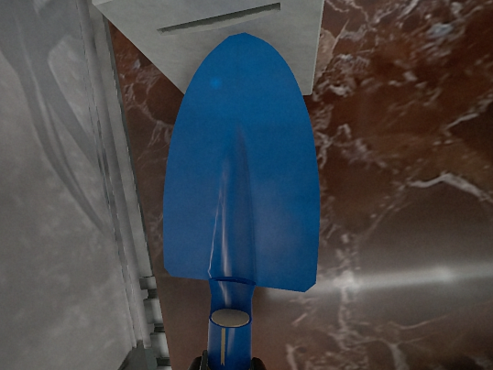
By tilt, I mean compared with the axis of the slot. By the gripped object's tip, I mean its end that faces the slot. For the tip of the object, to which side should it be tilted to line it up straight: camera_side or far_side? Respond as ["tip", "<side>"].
["tip", "camera_side"]

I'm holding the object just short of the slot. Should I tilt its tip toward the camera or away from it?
Toward the camera.

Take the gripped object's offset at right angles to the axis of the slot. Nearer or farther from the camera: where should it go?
nearer

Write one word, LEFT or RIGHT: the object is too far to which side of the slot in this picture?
RIGHT

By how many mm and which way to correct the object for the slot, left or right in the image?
8.2 mm left
